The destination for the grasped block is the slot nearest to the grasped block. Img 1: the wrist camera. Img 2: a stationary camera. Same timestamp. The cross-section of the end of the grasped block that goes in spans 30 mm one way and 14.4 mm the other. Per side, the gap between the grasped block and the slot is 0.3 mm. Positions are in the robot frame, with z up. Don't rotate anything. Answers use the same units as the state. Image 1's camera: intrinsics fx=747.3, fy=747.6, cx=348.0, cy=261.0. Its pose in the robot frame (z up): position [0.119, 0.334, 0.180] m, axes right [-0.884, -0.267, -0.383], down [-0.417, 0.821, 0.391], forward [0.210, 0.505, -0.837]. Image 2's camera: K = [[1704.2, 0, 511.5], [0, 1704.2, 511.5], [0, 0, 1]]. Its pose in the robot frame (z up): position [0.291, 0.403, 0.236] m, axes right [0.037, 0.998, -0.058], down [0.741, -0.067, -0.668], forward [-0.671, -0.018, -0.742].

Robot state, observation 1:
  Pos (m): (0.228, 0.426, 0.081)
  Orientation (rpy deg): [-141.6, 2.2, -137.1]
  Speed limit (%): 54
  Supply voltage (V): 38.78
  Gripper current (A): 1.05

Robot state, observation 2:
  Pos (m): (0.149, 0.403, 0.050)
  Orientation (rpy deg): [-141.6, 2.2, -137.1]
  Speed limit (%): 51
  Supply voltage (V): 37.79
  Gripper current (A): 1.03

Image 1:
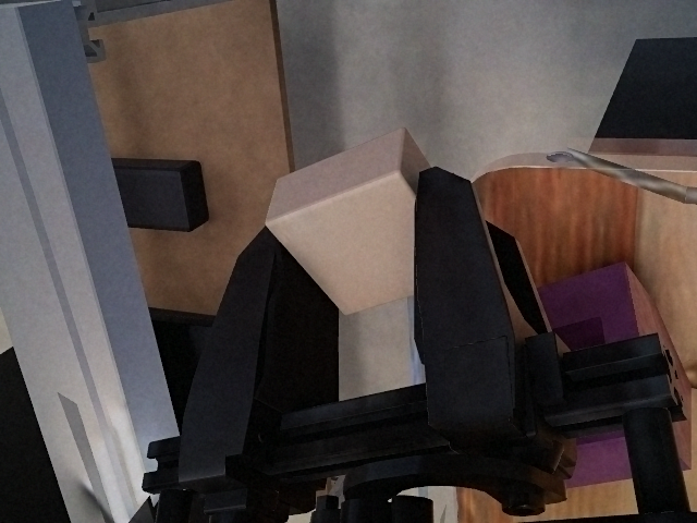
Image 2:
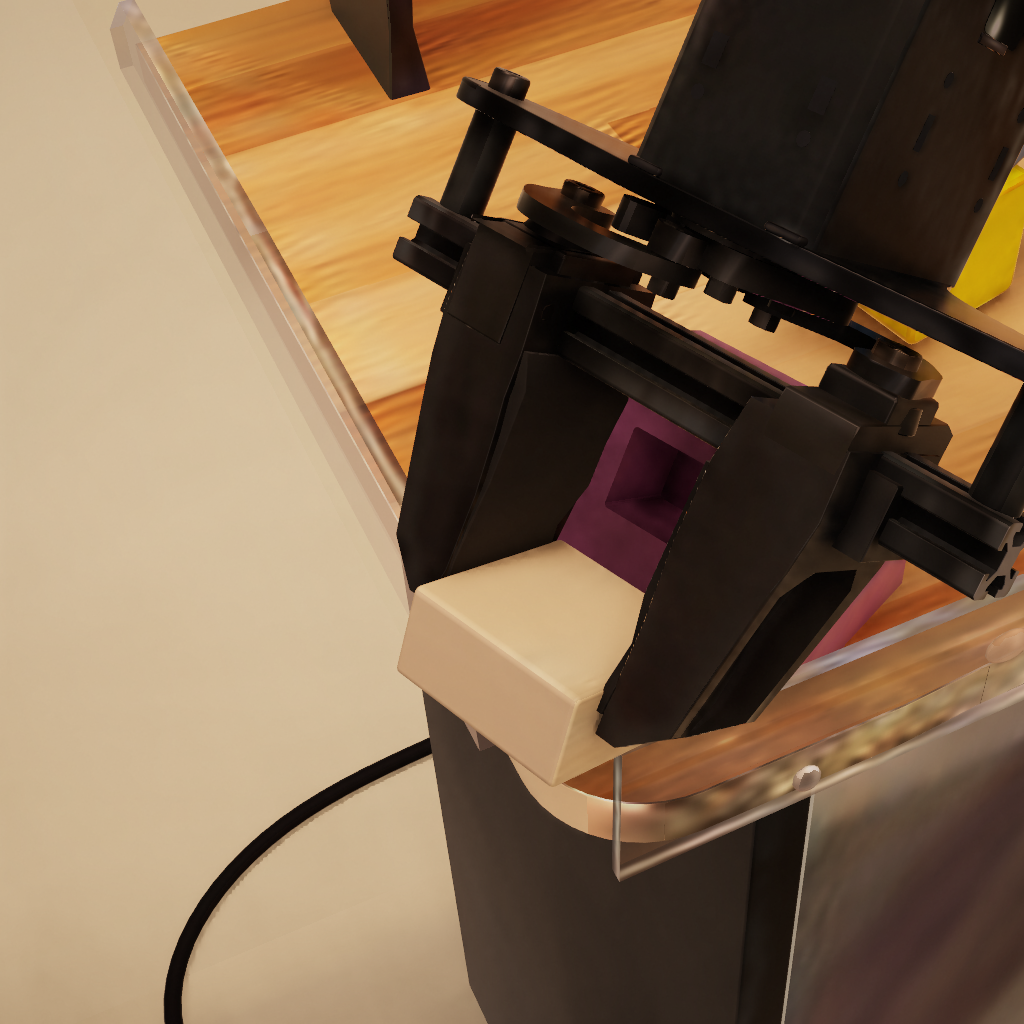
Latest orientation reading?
[-141.6, 2.2, -137.1]
